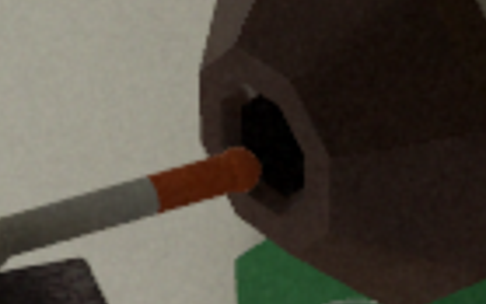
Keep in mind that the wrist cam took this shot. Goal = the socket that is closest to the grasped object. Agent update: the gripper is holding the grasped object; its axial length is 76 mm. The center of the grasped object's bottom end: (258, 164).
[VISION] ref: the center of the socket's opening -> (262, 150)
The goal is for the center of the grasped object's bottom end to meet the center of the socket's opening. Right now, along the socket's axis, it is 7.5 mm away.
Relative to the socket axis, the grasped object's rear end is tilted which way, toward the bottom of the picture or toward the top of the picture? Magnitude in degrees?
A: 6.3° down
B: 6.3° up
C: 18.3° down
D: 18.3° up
B
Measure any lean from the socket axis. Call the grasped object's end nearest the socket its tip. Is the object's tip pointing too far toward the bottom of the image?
Yes
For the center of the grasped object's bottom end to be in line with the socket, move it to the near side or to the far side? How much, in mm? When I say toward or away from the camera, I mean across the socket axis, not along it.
11 mm to the far side
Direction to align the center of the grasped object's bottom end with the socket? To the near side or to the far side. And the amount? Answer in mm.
11 mm to the far side
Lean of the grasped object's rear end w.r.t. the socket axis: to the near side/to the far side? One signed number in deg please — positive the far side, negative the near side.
7.7
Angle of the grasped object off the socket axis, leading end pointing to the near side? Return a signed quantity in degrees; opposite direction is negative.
7.7
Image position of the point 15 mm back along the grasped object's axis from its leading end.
(122, 203)
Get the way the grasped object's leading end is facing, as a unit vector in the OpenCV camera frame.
[0.94, -0.24, 0.25]
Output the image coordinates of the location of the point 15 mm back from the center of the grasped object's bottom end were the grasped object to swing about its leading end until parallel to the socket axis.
(136, 216)
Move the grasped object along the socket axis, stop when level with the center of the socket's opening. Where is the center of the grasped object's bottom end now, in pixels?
(316, 139)
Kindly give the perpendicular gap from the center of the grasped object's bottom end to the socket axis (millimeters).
11
